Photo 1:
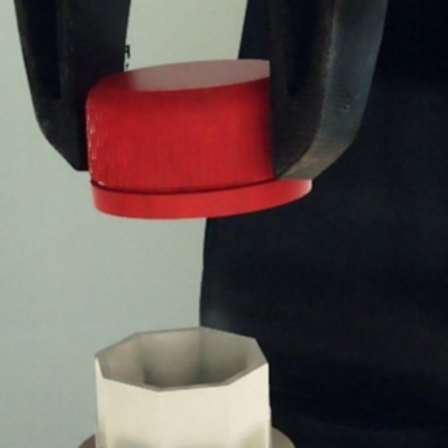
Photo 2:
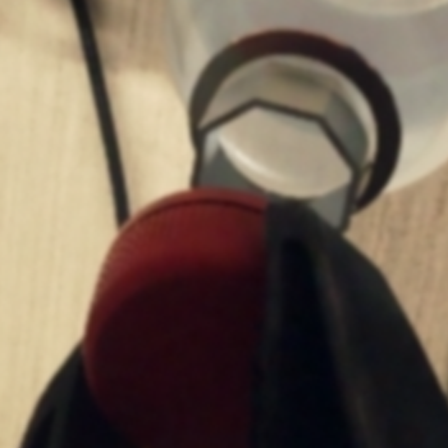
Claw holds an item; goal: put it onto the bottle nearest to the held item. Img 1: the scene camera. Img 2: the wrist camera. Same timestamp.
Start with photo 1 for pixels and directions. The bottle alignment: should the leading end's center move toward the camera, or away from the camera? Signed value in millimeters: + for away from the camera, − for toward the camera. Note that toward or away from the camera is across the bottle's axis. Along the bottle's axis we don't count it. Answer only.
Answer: 0.8
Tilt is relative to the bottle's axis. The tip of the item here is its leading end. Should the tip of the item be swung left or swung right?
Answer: It should be swung left.
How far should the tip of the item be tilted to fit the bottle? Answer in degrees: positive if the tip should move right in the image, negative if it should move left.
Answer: -3°
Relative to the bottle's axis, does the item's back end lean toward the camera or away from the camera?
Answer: away
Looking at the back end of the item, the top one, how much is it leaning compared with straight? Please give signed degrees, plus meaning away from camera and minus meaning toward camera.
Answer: +6°
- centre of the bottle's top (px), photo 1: (180, 357)
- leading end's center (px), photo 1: (202, 194)
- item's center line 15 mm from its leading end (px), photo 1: (193, 88)
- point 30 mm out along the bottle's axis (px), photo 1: (172, 160)
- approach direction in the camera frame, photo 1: [0.03, 0.93, 0.36]
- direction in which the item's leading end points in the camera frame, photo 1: [0.08, 0.96, 0.26]
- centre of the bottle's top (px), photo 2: (272, 179)
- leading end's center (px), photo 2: (219, 295)
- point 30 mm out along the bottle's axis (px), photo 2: (226, 295)
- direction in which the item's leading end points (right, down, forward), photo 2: [0.18, -0.30, 0.94]
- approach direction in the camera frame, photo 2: [0.29, -0.31, 0.90]
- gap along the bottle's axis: 25.1 mm
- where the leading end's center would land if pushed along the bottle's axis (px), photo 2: (258, 199)
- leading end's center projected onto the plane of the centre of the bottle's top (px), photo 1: (208, 359)
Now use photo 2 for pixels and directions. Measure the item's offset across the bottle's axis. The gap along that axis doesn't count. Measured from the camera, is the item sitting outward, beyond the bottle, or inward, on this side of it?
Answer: Outward
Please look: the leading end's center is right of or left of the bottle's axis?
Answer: left
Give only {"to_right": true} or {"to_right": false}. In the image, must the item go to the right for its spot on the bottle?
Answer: {"to_right": true}
